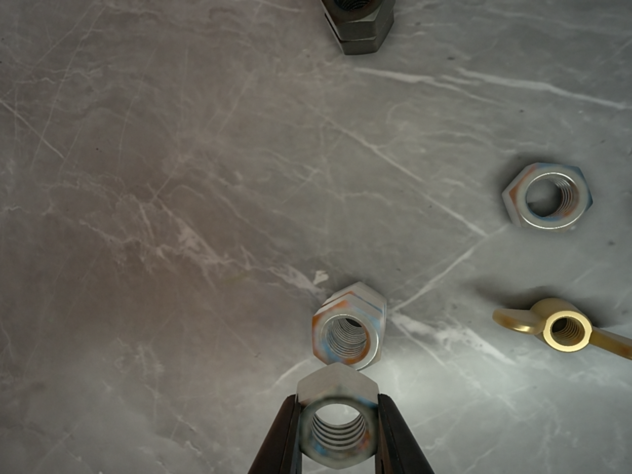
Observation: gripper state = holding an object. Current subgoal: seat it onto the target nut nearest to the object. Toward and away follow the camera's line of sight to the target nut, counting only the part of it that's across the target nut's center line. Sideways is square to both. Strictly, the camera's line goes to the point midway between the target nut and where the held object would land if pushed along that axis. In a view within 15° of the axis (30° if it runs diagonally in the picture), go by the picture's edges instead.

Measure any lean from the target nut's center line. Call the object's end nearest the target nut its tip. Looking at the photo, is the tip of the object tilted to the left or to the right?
To the left.
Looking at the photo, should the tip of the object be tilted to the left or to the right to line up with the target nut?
To the right.
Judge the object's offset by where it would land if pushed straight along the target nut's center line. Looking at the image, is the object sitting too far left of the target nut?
No
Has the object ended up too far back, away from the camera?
Yes
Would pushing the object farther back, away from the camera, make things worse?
Yes
